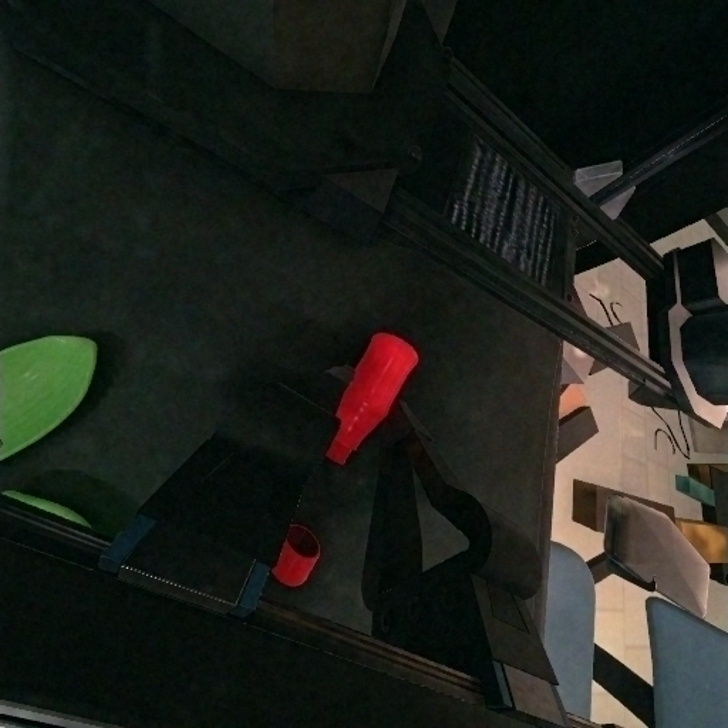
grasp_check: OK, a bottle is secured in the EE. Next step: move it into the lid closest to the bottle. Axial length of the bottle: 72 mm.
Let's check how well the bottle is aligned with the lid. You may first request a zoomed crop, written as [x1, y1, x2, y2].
[220, 330, 480, 590]
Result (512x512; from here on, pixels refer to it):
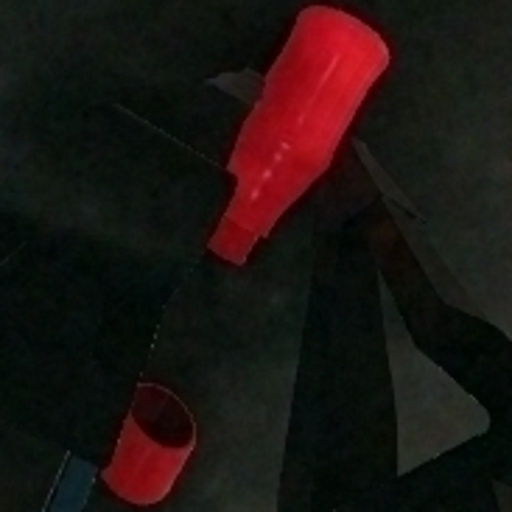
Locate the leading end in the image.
x=219, y=247
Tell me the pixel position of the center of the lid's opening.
x=161, y=414
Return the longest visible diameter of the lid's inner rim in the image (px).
74
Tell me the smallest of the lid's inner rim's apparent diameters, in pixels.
45
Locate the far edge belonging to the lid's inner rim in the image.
x=171, y=395
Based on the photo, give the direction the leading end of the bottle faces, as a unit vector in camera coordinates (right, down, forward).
[-0.52, 0.83, -0.20]
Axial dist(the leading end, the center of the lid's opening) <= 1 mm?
no
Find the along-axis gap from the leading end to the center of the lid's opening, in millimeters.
38.1
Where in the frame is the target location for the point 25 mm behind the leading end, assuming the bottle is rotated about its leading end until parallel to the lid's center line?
x=268, y=166
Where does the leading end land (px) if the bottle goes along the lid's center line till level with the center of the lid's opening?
x=135, y=384
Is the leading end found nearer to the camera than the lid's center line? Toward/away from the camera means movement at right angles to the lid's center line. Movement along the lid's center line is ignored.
no
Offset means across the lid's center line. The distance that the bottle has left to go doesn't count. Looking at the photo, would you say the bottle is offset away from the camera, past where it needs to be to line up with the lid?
Yes
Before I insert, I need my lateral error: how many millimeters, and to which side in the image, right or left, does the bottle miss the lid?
9.3 mm, left
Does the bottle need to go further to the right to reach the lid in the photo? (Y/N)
Y
